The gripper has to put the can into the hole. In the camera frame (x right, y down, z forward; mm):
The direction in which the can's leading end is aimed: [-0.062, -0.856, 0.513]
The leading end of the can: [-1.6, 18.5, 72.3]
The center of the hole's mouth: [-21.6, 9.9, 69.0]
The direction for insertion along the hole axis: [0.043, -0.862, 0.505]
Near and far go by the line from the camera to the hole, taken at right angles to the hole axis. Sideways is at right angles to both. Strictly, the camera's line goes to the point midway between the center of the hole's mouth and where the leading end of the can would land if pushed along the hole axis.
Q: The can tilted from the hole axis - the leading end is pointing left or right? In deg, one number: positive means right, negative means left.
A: -6

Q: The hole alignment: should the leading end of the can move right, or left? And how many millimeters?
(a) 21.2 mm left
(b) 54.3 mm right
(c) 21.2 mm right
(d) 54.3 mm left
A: a

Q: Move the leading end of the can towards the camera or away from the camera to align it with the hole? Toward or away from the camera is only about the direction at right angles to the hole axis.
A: towards

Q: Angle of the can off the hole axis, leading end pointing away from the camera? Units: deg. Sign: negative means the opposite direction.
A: 2
